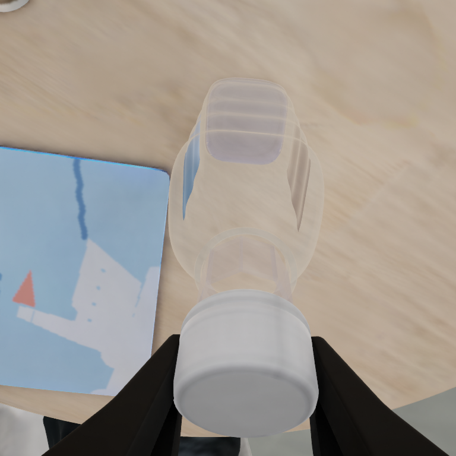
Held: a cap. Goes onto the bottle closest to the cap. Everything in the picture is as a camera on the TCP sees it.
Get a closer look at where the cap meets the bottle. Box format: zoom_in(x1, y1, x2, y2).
zoom_in(100, 180, 340, 420)
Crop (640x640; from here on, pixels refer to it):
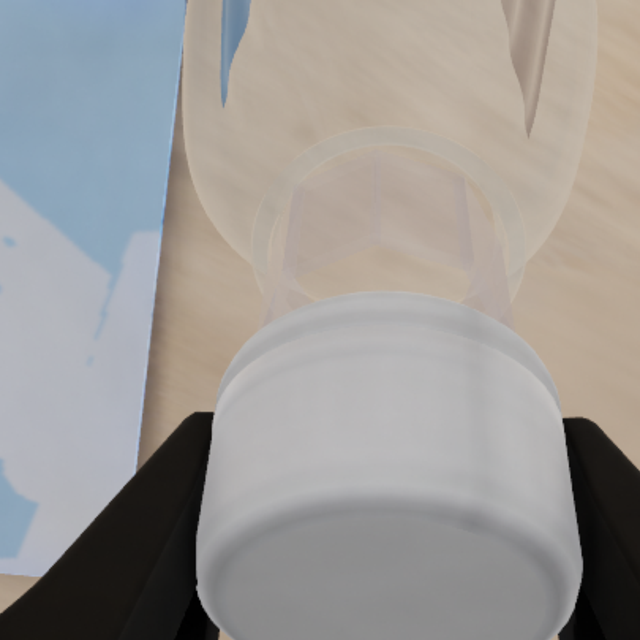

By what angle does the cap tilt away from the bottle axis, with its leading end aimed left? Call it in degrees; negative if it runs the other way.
-1

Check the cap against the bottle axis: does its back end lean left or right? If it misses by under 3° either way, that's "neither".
neither
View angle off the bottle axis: 39°
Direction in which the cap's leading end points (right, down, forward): [0.04, -0.63, 0.78]
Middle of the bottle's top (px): [384, 341]
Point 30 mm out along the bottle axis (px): [384, 577]
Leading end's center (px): [387, 392]
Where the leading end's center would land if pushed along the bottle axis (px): [387, 332]
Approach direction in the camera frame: [0.03, -0.47, 0.88]

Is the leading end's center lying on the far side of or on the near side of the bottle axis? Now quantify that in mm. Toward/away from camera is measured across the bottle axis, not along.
Near side, 1.3 mm

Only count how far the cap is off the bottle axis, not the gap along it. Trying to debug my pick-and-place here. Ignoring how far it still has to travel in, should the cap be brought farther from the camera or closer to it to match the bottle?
Farther

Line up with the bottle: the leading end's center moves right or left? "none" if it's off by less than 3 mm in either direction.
none

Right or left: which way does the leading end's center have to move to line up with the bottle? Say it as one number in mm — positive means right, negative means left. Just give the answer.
-0.3
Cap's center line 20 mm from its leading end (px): [385, 587]

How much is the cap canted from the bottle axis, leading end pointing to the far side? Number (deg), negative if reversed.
-11

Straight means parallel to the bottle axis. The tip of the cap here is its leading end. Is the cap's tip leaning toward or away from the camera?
It's leaning toward the camera.
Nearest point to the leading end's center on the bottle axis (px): [384, 403]
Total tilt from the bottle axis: 11°
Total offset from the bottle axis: 1.3 mm
